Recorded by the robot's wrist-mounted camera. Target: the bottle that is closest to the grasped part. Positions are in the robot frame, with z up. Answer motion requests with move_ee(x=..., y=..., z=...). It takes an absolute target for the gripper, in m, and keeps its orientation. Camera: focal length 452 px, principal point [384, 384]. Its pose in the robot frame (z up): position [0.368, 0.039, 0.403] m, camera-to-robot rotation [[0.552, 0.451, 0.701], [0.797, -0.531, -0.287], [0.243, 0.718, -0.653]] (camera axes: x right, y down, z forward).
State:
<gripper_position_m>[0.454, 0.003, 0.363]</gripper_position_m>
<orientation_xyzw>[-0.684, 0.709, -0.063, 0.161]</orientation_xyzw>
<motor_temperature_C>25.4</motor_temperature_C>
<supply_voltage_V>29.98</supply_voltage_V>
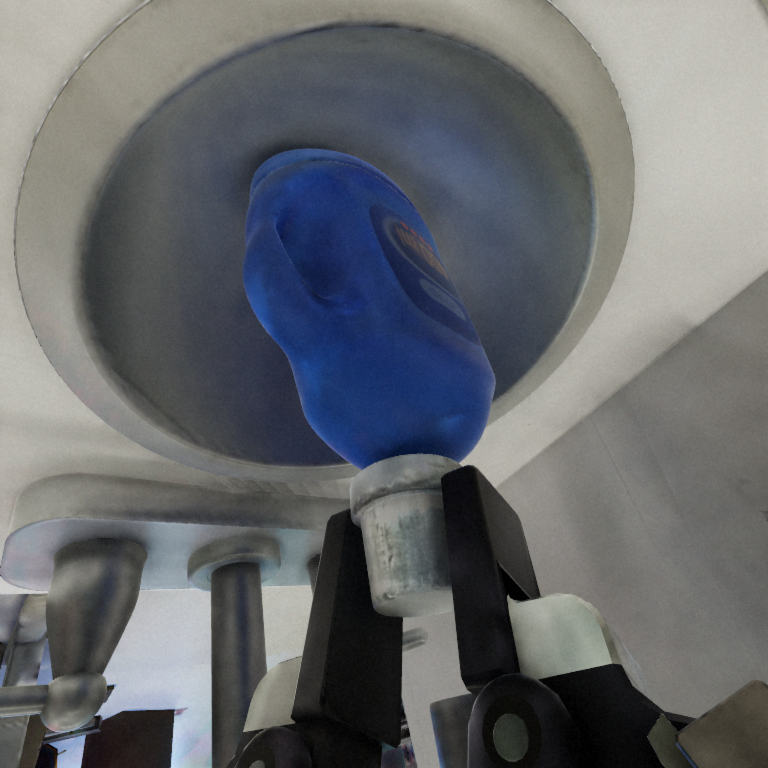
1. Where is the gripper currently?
[0.454, 0.003, 0.363]
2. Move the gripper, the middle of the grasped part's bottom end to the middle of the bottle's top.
move_ee(x=0.454, y=0.007, z=0.360)
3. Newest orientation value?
[-0.684, 0.709, -0.063, 0.161]
